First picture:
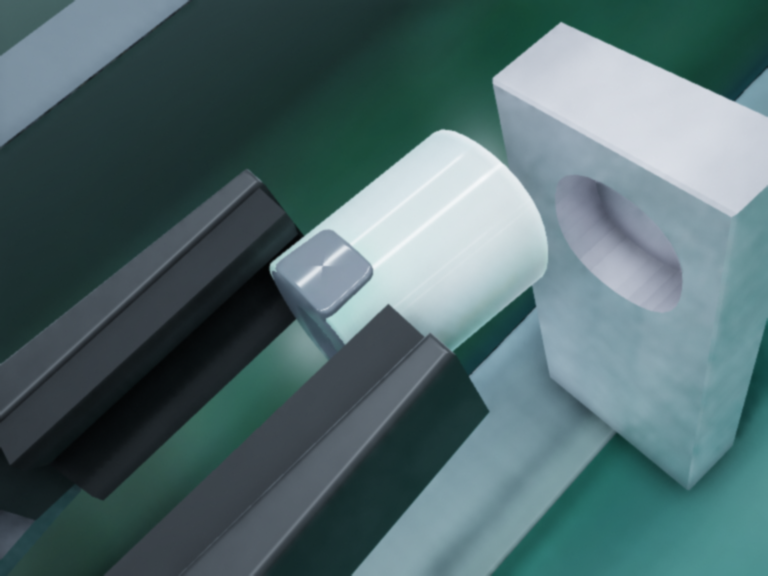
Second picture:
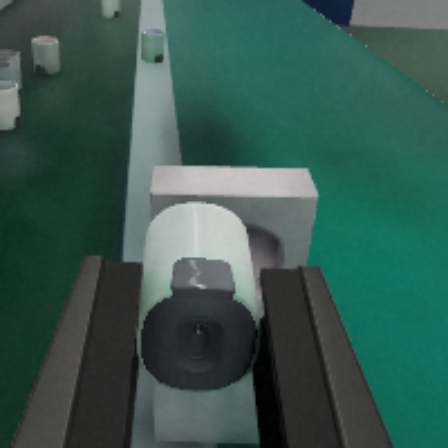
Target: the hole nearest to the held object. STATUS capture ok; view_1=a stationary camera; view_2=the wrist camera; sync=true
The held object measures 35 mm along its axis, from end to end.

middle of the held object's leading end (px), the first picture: x=487, y=206
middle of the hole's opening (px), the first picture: x=615, y=245
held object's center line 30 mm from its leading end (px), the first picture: x=349, y=319
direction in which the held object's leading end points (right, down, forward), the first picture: [0.75, -0.62, 0.23]
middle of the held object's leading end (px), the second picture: x=195, y=252
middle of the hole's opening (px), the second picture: x=237, y=265
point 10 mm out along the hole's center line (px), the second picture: x=240, y=286
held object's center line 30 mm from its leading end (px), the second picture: x=197, y=328
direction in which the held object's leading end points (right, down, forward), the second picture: [0.03, -0.48, 0.88]
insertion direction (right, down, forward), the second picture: [0.03, -0.52, 0.86]
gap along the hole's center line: 15.0 mm
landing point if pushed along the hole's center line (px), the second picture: x=195, y=221
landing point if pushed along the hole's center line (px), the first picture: x=551, y=151

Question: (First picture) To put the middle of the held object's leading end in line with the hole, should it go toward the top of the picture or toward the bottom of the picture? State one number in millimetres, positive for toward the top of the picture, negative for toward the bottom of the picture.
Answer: -19.4

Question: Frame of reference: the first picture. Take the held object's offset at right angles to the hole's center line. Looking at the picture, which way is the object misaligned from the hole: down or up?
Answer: Up

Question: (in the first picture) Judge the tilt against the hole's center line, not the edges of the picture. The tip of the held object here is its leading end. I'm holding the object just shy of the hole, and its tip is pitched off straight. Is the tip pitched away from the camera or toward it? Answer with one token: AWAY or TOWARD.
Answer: AWAY

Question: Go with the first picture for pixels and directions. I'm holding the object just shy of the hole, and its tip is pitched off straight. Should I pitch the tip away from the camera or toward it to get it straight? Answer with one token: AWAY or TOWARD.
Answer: TOWARD

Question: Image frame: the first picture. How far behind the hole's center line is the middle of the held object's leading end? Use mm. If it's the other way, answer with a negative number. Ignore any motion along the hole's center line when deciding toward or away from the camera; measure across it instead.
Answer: -6.6

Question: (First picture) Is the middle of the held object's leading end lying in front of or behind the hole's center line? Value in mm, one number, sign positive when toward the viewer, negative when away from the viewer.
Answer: 6.6
